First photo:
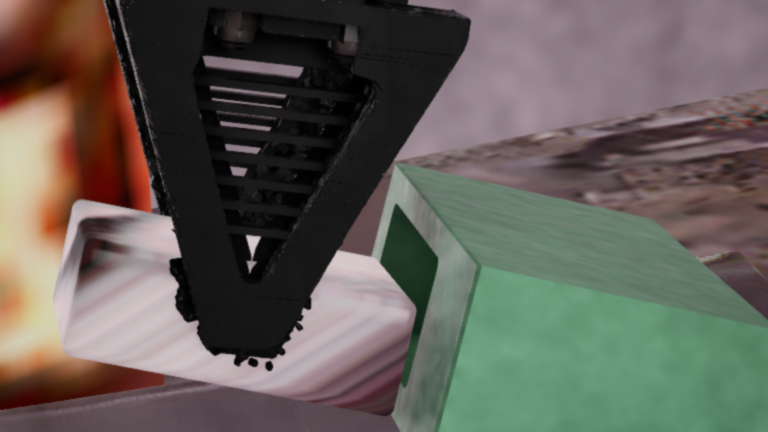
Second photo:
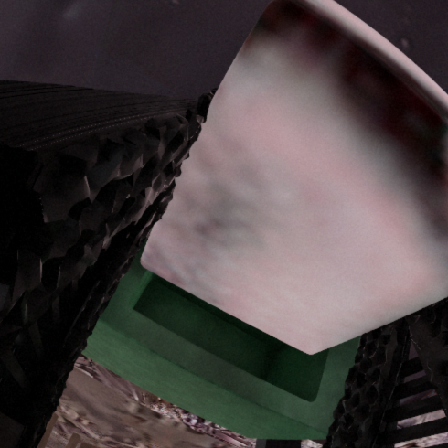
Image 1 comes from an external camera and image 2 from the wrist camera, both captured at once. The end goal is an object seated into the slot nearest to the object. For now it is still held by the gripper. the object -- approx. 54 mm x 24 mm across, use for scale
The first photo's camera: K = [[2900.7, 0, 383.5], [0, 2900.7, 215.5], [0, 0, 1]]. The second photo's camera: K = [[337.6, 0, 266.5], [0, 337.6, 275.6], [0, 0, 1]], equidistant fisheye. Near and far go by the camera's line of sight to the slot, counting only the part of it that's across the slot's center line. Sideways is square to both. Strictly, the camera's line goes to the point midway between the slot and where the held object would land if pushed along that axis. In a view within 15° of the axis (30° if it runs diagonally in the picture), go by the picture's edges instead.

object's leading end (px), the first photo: (386, 335)
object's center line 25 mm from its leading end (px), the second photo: (290, 236)
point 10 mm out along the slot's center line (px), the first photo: (354, 282)
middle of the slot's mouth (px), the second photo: (244, 316)
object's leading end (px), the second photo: (242, 280)

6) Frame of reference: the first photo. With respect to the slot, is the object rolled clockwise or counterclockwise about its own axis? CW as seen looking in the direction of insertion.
counterclockwise
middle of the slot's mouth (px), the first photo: (400, 292)
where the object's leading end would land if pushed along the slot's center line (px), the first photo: (393, 336)
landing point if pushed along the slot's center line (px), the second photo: (240, 282)
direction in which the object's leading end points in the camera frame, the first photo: [0.96, 0.20, 0.18]

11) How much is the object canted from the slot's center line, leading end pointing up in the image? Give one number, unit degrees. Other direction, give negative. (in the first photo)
1

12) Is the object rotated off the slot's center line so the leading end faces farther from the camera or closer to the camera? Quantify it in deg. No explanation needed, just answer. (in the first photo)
1 deg closer

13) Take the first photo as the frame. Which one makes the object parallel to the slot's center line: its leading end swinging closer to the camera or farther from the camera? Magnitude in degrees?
1 deg farther

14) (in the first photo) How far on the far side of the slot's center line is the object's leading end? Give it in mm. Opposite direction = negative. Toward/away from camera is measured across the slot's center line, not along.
-3
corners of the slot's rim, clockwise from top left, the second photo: (176, 225), (335, 323), (314, 404), (125, 304)
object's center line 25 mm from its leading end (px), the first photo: (270, 312)
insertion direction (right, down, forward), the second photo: [-0.47, 0.40, 0.79]
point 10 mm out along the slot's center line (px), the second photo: (261, 304)

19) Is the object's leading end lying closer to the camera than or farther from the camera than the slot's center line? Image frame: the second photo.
farther

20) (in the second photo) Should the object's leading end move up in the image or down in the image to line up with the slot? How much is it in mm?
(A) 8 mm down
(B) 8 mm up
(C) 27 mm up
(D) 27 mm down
A

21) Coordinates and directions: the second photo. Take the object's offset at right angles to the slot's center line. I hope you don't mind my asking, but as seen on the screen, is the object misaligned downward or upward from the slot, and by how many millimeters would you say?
Upward, 8 mm
